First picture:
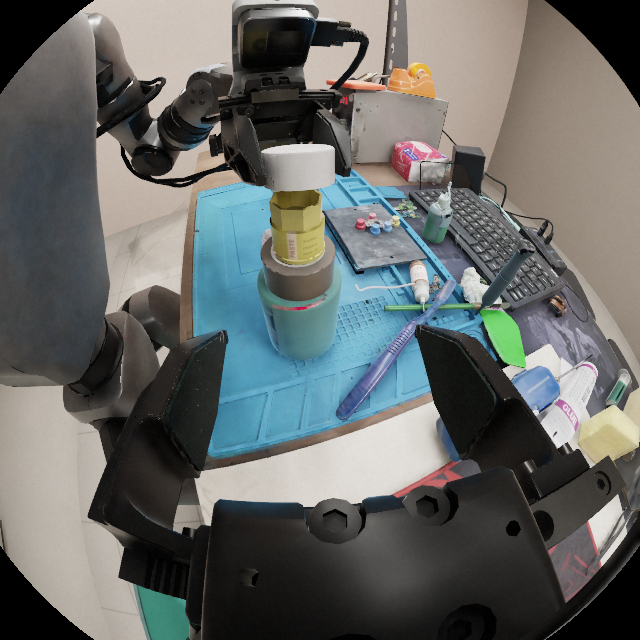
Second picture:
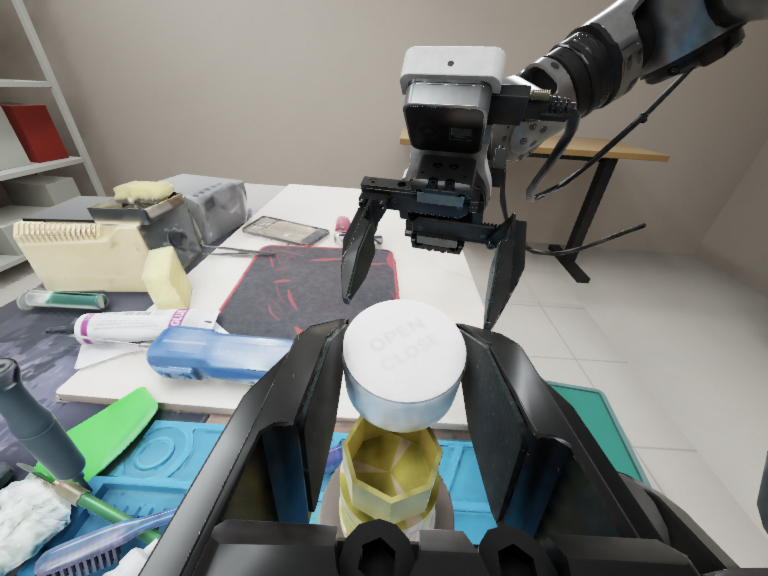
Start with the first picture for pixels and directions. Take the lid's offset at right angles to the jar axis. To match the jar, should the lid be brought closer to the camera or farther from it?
Farther

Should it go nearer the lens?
No

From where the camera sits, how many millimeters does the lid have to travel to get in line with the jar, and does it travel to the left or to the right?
1.8 mm, to the left

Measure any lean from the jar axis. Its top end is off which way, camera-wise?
Away from the camera.

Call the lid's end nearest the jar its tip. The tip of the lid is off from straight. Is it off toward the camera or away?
toward
